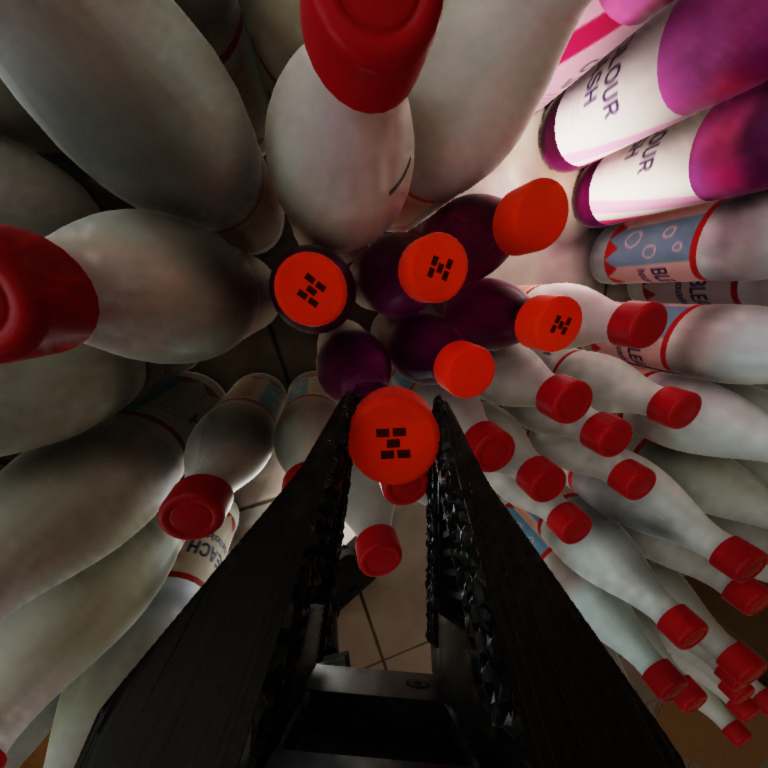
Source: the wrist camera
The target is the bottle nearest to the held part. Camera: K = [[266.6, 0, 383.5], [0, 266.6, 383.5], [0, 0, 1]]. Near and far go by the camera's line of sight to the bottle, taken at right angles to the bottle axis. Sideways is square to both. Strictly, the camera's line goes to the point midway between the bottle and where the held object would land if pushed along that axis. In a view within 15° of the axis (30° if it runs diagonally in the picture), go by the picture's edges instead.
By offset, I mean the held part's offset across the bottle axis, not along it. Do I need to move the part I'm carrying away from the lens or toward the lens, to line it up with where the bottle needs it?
I need to move it away from the lens.
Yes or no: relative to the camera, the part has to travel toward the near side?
No
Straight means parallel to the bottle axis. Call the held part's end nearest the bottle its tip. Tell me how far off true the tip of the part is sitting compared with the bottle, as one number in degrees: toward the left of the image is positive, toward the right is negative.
-8.7°
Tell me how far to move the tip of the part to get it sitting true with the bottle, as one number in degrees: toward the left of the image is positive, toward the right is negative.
8.7°
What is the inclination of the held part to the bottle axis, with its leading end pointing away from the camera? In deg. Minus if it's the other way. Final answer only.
15.1
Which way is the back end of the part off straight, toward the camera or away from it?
Toward the camera, by 15.1°.
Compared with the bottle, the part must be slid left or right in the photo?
Left
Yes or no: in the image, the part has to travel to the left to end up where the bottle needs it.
Yes
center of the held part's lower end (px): (392, 427)
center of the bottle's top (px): (370, 401)
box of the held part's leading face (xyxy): [351, 386, 434, 466]
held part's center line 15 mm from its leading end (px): (393, 442)
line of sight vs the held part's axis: 17.9°
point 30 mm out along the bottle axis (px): (383, 429)
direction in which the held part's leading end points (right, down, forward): [0.02, -0.15, 0.99]
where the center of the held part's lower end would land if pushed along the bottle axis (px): (373, 391)
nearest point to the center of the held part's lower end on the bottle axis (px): (388, 439)
